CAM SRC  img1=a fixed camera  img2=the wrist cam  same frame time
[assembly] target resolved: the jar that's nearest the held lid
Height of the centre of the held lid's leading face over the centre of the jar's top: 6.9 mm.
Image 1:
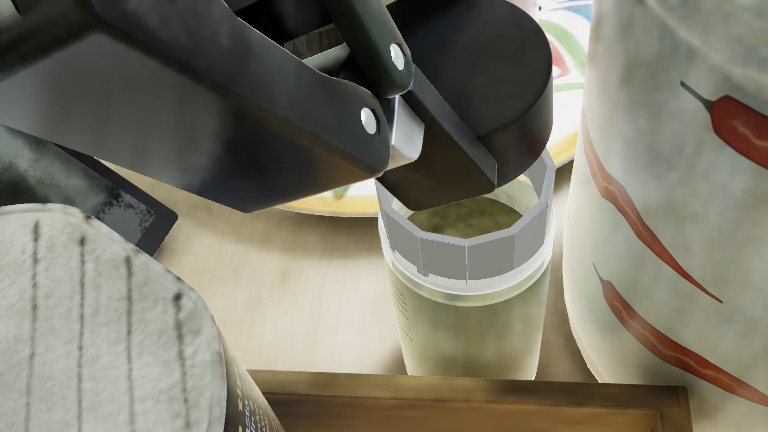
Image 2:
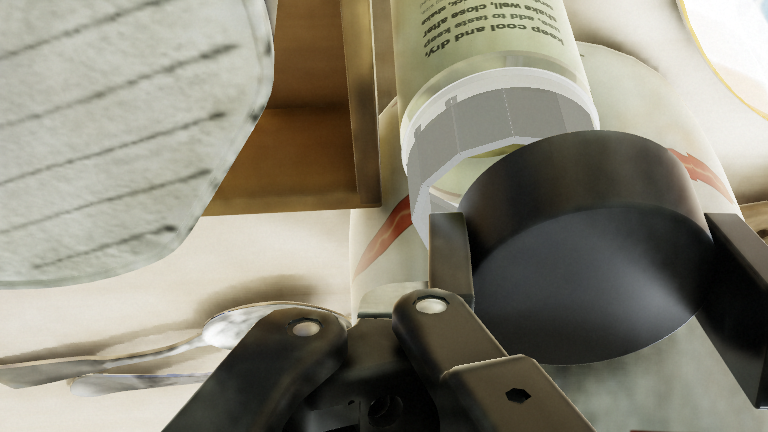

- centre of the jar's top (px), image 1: (463, 169)
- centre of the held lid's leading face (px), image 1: (449, 117)
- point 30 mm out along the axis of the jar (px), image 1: (459, 81)
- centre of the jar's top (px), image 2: (513, 211)
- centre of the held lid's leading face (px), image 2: (570, 221)
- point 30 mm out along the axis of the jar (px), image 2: (535, 326)
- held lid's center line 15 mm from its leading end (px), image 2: (584, 275)
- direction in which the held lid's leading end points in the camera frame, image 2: [-0.02, -0.71, 0.70]
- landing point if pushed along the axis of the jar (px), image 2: (564, 197)
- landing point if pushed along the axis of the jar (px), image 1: (450, 136)
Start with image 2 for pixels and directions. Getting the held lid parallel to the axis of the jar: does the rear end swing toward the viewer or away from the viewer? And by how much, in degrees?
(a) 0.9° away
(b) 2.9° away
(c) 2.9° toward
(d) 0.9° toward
b
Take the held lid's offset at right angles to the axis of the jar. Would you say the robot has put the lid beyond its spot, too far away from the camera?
No
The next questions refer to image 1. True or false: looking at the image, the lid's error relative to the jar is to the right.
False
